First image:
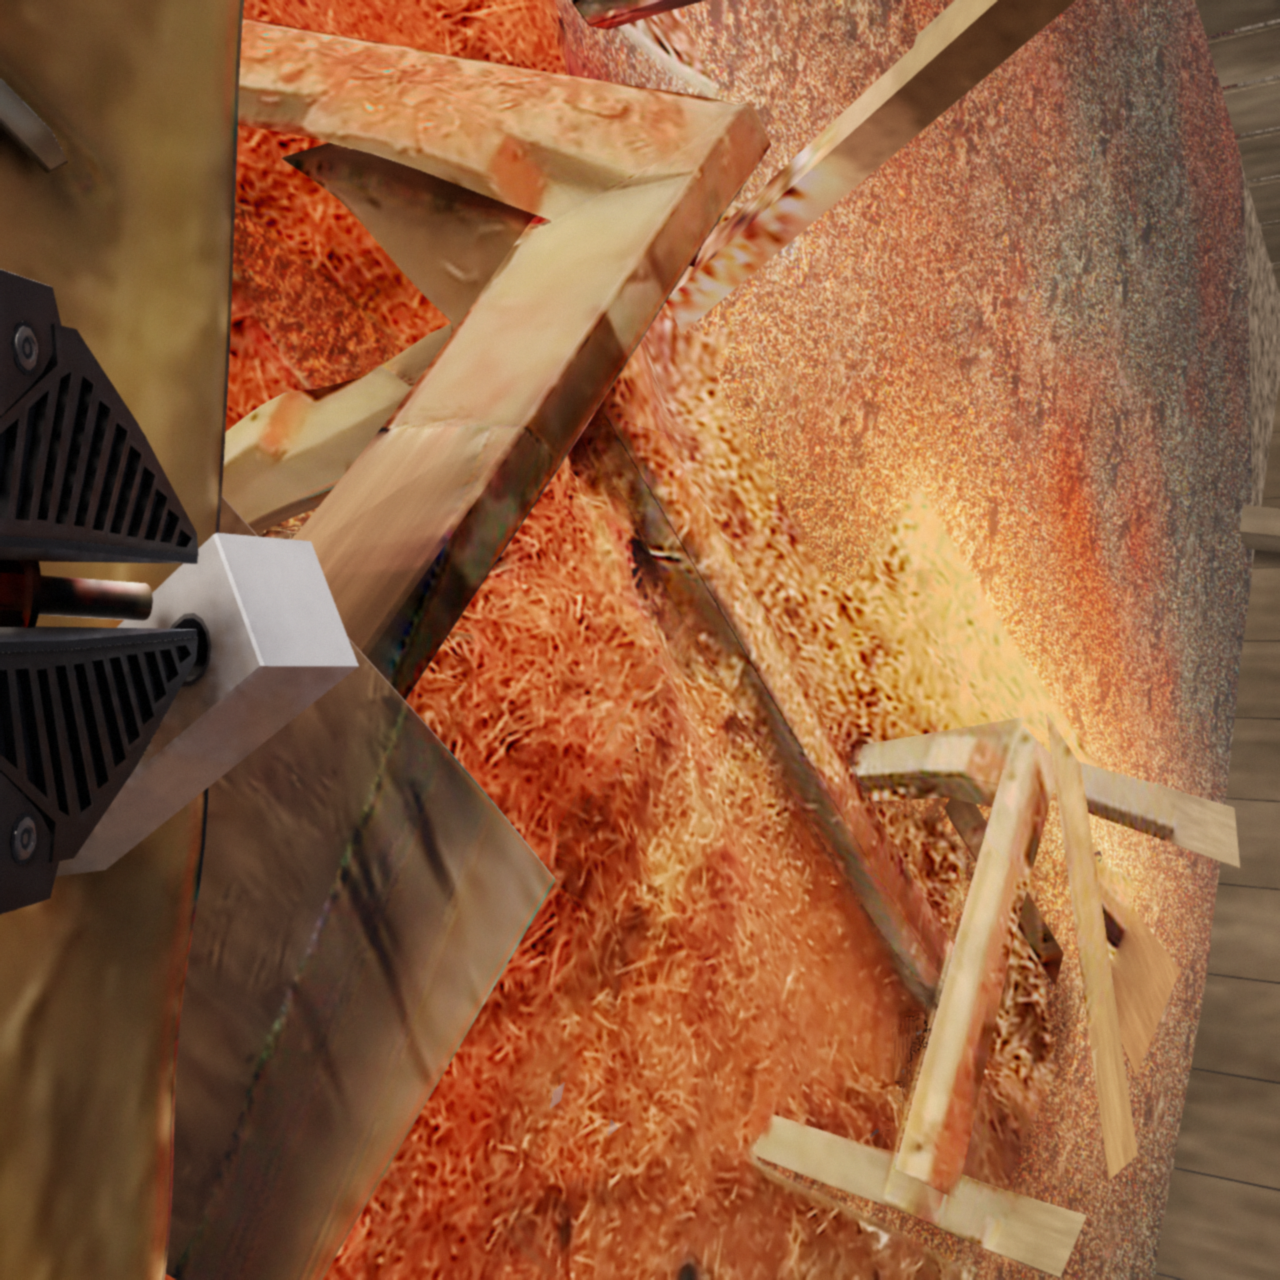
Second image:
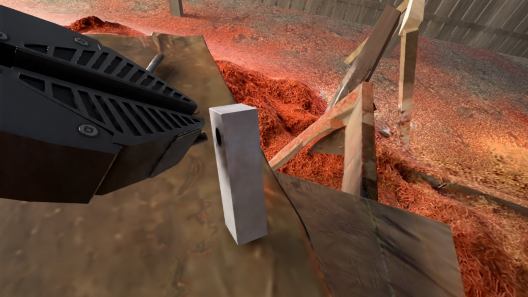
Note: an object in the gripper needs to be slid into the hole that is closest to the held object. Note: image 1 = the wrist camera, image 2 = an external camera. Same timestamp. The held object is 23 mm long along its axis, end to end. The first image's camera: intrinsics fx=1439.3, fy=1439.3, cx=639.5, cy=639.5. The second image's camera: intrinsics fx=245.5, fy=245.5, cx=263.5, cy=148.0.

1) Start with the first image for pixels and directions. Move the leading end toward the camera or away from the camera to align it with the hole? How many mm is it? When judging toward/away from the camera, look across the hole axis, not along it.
Toward, 5 mm
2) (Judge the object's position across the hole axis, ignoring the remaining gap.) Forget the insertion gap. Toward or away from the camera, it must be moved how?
Toward the camera
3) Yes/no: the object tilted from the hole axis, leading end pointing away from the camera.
No
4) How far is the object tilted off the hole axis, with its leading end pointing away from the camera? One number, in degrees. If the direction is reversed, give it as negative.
-15
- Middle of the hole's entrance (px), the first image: (187, 649)
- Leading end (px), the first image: (147, 602)
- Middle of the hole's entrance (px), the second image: (218, 137)
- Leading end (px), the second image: (207, 135)
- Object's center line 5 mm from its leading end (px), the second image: (198, 139)
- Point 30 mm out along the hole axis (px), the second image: (156, 149)
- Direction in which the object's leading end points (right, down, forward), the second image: [0.91, -0.37, 0.19]
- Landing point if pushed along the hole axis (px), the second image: (214, 134)
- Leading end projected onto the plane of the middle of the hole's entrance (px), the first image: (170, 603)
